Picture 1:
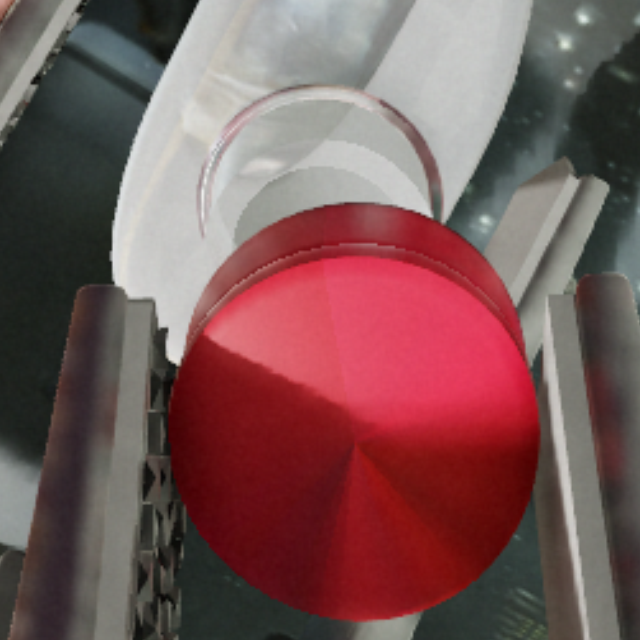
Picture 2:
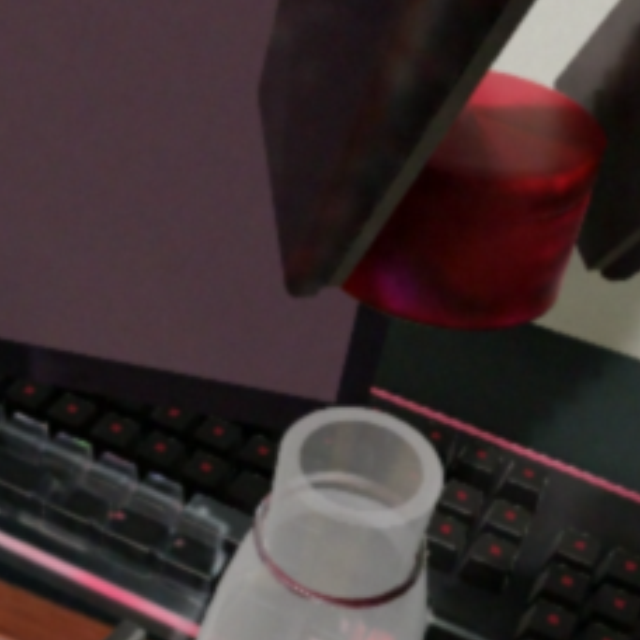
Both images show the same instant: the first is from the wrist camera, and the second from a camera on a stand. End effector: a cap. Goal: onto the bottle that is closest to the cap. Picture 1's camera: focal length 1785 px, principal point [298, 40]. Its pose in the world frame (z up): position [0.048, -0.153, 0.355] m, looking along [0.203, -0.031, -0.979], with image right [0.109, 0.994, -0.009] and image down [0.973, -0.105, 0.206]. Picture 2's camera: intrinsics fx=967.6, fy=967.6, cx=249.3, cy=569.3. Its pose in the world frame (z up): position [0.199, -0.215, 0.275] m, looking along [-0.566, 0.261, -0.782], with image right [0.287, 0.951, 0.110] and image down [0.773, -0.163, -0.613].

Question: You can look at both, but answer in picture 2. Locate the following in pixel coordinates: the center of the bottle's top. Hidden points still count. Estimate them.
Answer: [361, 464]

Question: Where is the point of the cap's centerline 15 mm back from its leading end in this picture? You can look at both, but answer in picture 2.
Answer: [468, 139]

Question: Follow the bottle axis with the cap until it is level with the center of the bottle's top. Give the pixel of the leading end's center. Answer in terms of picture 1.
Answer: [349, 246]

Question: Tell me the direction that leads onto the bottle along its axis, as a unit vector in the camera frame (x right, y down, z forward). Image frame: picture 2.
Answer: [-0.11, 0.61, 0.78]

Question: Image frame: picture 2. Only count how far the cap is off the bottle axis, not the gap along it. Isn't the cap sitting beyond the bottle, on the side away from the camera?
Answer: Yes

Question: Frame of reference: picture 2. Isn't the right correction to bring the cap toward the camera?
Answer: Yes

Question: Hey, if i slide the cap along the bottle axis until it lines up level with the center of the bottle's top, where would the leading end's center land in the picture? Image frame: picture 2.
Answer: [379, 459]

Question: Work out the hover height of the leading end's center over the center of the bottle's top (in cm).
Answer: 3.48 cm

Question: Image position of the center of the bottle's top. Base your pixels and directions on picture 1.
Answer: [320, 252]

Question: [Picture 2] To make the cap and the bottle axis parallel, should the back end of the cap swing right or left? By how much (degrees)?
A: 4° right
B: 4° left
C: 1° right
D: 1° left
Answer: A

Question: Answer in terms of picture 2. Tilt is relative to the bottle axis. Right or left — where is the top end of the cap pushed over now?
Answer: It is pushed over to the left.

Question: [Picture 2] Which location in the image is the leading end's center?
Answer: [440, 261]

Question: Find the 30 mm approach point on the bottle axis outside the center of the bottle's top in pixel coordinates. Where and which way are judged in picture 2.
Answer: [409, 297]

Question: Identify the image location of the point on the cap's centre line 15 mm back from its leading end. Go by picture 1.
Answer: [355, 430]

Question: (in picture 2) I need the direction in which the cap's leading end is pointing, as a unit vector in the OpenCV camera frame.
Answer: [-0.07, 0.67, 0.74]

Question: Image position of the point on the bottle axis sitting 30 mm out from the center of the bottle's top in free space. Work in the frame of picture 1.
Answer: [321, 359]

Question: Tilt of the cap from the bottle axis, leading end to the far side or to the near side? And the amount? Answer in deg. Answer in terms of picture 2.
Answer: Near side, 3°

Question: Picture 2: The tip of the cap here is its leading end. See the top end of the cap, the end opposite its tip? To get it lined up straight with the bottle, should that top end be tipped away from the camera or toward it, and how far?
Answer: Toward the camera, 3 degrees.

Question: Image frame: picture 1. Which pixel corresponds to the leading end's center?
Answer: [356, 372]

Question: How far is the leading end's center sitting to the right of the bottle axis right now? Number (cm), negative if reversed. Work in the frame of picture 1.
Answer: 0.31

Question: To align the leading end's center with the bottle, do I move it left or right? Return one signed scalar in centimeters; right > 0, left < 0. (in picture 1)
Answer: -0.31
